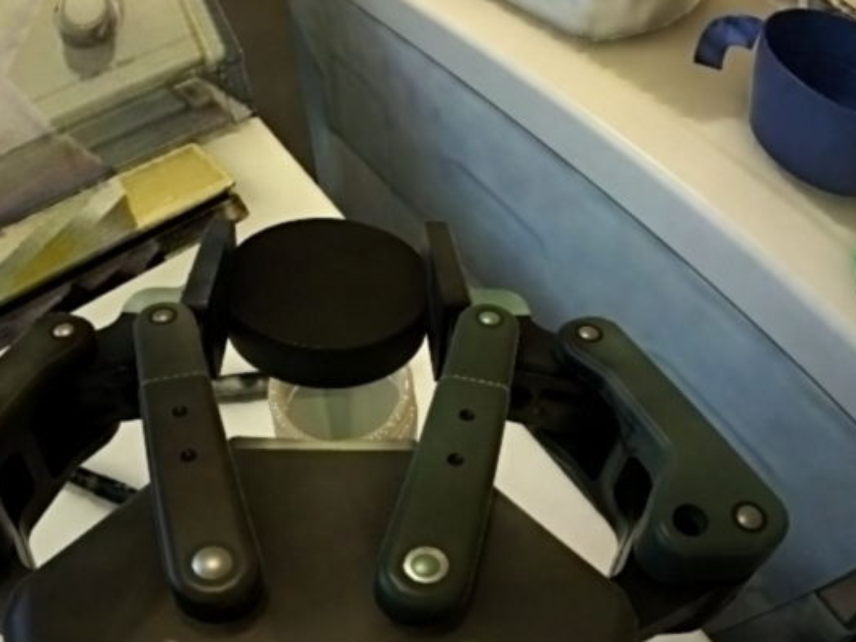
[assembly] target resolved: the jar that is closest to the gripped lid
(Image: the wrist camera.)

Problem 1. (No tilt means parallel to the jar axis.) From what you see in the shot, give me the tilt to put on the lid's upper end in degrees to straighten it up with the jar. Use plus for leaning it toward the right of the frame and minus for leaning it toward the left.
-9°

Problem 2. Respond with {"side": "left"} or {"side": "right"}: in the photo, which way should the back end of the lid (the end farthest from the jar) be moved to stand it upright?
{"side": "left"}

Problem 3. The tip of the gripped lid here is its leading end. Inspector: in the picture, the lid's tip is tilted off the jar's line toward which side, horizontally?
Left

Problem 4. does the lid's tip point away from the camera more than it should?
no

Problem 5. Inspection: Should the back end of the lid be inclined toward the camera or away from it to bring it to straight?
The back end should be inclined 11° toward the camera.
